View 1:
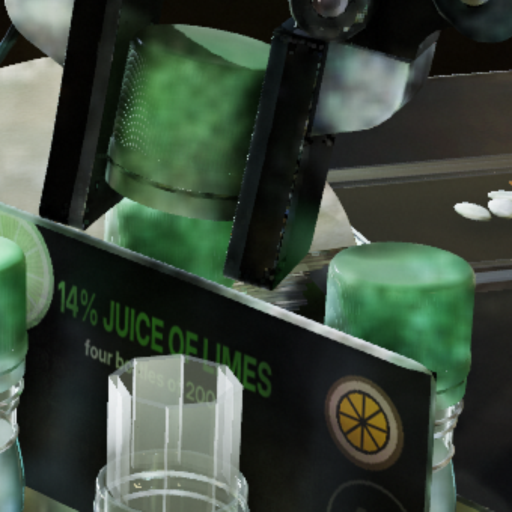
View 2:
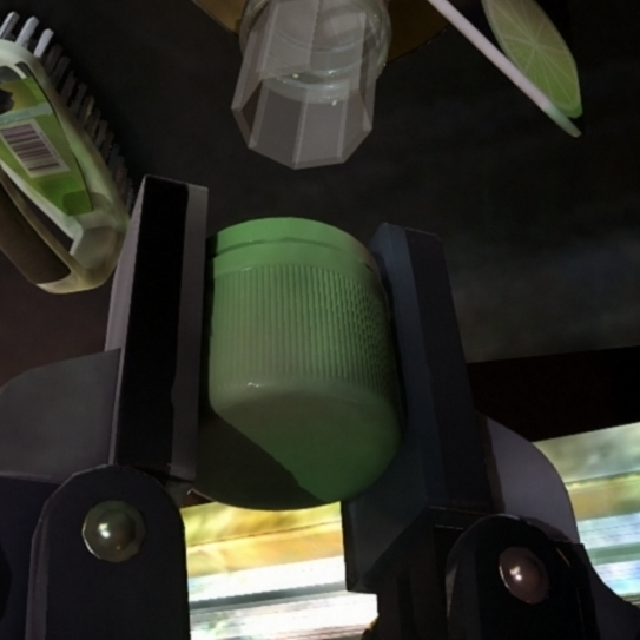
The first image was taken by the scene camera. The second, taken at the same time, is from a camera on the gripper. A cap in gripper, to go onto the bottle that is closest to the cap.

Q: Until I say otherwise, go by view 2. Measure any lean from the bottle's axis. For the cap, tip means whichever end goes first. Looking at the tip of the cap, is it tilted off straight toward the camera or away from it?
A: Away
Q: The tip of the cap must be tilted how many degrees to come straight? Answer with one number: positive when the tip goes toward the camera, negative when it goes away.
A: +2.8°
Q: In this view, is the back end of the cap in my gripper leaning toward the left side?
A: No
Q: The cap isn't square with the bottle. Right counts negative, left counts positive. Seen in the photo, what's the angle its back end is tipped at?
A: -9.0°
